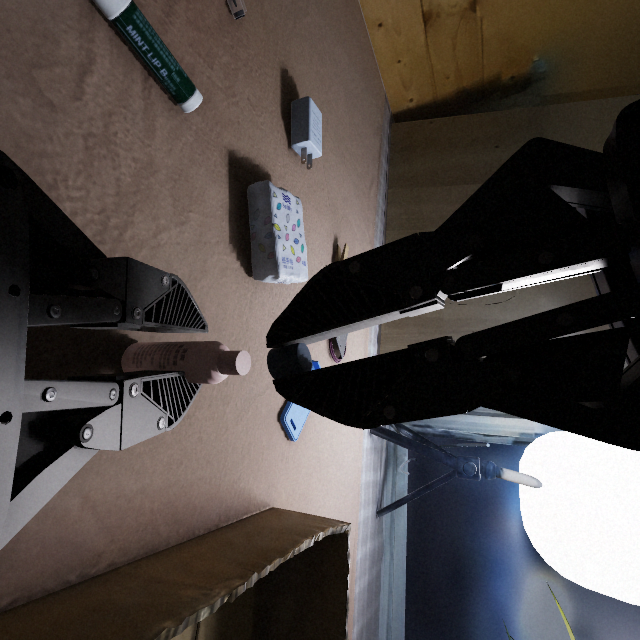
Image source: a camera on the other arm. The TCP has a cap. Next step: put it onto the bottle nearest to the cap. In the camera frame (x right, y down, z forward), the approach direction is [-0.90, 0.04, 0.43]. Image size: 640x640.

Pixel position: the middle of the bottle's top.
(243, 362)
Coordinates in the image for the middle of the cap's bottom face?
(275, 364)
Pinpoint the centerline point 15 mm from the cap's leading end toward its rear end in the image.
(304, 357)
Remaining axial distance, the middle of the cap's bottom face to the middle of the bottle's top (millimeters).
16.2 mm
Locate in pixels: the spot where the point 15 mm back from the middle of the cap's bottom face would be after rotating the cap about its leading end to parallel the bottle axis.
(305, 365)
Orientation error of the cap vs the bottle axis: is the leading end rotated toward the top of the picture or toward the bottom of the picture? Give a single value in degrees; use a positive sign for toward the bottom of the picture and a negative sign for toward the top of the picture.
12.9
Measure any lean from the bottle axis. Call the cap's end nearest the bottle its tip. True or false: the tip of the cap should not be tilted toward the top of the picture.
False
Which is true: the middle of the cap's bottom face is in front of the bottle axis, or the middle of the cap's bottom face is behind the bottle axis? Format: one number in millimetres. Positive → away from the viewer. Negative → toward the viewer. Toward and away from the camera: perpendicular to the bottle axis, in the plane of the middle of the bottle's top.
1.9
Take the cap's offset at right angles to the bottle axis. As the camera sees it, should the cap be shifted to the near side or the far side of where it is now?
the near side
